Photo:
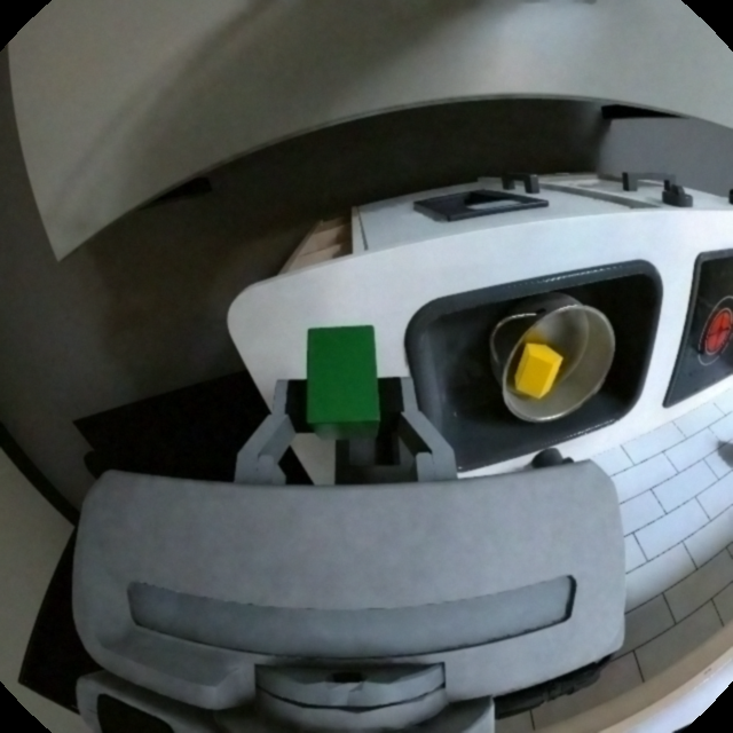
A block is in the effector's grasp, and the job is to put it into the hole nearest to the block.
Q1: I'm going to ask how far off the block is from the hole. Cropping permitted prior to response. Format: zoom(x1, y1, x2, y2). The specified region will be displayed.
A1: zoom(260, 320, 480, 540)
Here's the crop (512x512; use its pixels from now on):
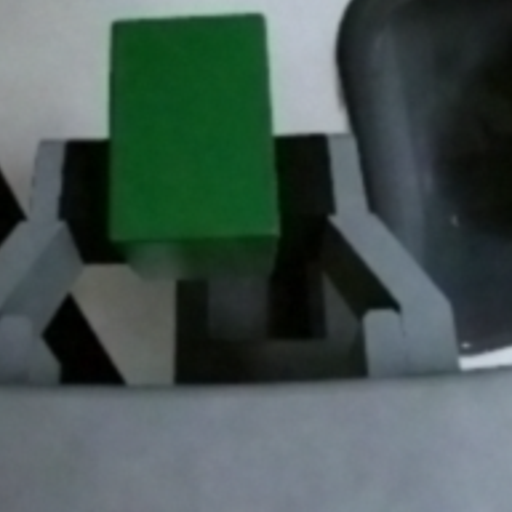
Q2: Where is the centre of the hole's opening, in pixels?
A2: [265, 264]
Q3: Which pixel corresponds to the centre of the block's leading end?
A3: [203, 186]
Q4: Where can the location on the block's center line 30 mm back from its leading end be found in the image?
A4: [192, 135]
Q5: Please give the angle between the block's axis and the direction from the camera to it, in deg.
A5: 17 degrees
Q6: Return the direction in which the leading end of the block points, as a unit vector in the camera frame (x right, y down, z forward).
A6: [0.00, 0.37, 0.93]
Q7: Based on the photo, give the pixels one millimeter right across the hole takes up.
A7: 4.1
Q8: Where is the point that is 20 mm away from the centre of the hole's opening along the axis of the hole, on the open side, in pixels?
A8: [274, 225]
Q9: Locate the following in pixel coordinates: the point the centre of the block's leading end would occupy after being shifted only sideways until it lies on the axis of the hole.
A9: [283, 181]
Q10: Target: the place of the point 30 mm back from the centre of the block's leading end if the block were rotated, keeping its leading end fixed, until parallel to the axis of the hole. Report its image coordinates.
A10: [208, 92]
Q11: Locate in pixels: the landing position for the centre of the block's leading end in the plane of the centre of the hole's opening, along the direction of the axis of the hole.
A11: [198, 269]
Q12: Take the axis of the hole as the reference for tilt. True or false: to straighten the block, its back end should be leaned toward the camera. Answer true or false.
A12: false
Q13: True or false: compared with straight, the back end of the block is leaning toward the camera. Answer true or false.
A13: true
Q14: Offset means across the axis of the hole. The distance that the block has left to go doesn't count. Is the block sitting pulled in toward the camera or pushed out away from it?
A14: Pulled in toward the camera, 4 mm.
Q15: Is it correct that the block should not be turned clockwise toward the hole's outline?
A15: No
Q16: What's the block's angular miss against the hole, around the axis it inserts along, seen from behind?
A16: 2 degrees counterclockwise
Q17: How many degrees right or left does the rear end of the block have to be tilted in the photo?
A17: 3° right.
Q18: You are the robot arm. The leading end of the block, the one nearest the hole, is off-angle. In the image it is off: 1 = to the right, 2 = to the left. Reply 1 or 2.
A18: 1
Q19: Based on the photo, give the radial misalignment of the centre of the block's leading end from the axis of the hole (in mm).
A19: 16 mm
